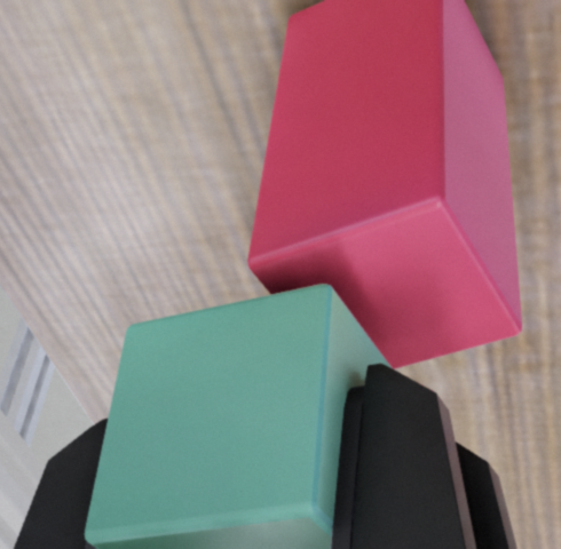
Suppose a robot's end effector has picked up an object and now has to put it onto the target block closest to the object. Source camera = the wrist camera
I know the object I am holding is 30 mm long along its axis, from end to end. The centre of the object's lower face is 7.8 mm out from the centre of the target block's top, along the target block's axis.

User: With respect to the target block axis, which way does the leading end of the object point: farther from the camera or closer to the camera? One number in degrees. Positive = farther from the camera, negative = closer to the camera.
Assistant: -7
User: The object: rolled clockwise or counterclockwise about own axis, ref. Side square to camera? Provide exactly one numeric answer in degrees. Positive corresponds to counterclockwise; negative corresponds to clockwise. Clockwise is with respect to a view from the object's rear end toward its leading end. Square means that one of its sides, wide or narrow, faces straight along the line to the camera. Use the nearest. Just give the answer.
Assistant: 30
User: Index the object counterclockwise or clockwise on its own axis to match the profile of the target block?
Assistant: Counterclockwise
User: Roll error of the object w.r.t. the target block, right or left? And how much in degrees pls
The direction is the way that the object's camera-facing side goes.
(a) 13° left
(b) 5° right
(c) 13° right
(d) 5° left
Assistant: b
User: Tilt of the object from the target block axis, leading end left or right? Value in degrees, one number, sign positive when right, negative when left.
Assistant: -1
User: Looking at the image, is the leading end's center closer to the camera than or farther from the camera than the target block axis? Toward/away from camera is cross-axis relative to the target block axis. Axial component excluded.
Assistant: Farther
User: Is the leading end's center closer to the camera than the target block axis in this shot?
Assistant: No
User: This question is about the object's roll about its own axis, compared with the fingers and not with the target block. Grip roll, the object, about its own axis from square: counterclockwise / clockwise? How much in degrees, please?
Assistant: Clockwise, 1°
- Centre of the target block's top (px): [387, 302]
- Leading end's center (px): [275, 358]
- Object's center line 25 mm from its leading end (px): [256, 534]
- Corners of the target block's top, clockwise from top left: [242, 266], [441, 198], [526, 337], [344, 387]
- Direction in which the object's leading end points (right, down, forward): [0.05, -0.81, 0.59]
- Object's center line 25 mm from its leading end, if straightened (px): [253, 522]
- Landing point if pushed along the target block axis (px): [281, 314]
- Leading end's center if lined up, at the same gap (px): [386, 346]
